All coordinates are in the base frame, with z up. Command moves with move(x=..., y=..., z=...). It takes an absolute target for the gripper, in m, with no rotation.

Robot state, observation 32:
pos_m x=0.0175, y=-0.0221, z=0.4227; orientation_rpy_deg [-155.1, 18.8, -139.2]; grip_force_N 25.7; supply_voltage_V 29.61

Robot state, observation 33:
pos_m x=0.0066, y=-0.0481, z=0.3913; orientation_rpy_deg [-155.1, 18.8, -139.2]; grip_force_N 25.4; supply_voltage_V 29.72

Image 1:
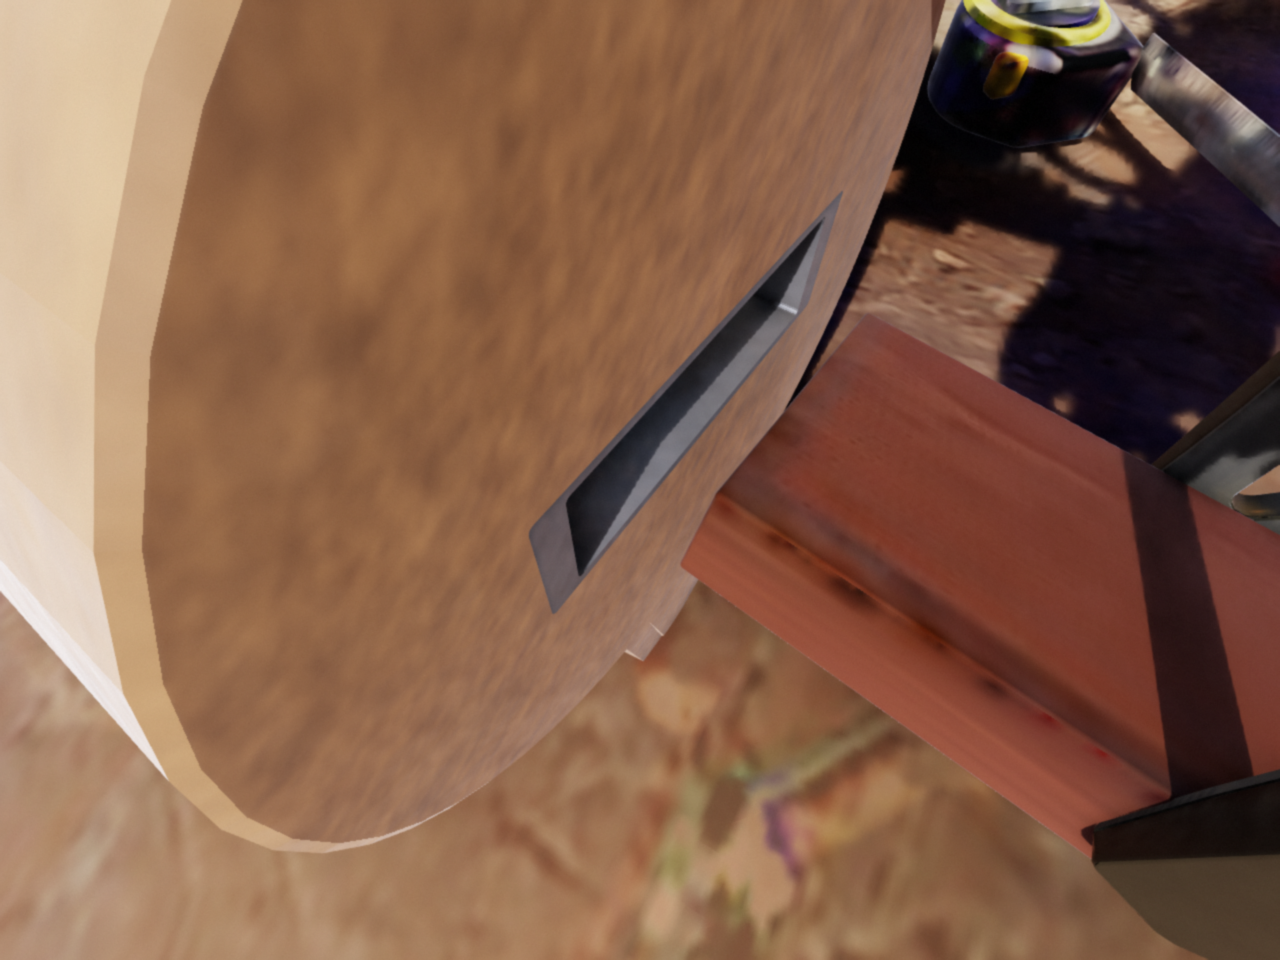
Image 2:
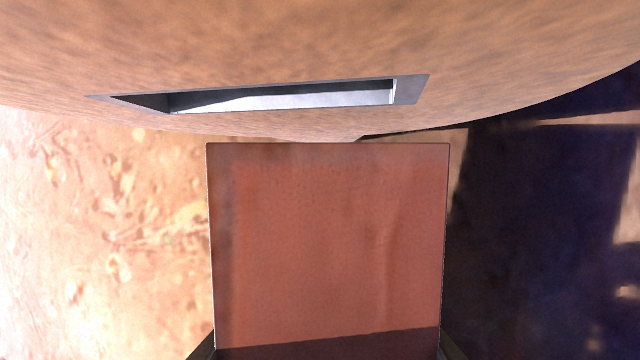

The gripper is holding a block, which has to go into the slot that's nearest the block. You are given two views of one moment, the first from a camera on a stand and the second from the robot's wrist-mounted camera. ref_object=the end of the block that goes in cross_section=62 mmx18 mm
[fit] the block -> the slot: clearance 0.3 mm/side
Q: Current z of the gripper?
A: 0.3913

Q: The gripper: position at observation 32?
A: x=0.0175, y=-0.0221, z=0.4227

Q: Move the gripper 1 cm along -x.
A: move(x=-0.0034, y=-0.0481, z=0.3913)
